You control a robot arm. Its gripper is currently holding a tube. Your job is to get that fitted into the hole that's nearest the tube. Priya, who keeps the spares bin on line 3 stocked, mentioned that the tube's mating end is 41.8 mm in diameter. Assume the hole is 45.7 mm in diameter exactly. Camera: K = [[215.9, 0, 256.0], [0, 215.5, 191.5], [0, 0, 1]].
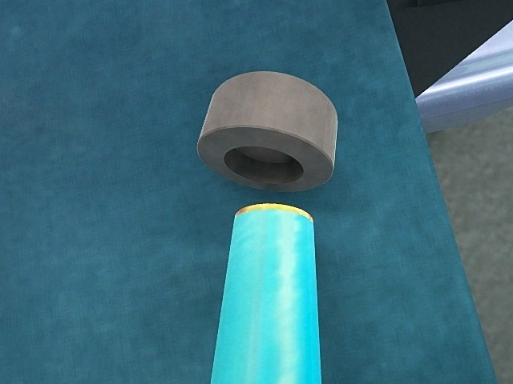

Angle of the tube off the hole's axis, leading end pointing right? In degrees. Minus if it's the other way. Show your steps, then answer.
Leading end at [273, 220]
50 mm back along its center line: [267, 329]
If it were straight, that would be at [255, 324]
The difference has a component of 11.2 px right
At about 2.25 px/mm, that's 11.2 / 2.25 = 5.0 mm
Its back end leans asin(5.0 / 50) = 6° that way, so its leading end points left
Final answer: -6
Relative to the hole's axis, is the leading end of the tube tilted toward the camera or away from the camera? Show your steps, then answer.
If it were straight, the tube would be seen about 78° from end-on
It's seen about 68° from end-on
Its back end leans 78 - 68 = 10° toward the camera, so its leading end points away from the camera
Final answer: away
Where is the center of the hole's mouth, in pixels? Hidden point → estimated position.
[263, 167]
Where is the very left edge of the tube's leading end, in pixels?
[234, 216]
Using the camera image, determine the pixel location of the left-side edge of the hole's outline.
[224, 161]
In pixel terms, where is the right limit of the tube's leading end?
[311, 224]
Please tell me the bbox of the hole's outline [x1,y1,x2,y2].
[224, 146, 303, 183]
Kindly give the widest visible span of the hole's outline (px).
81 px
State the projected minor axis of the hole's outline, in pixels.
35 px
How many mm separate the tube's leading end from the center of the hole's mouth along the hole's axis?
28.5 mm
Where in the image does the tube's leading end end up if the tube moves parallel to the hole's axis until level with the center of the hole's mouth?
[281, 173]
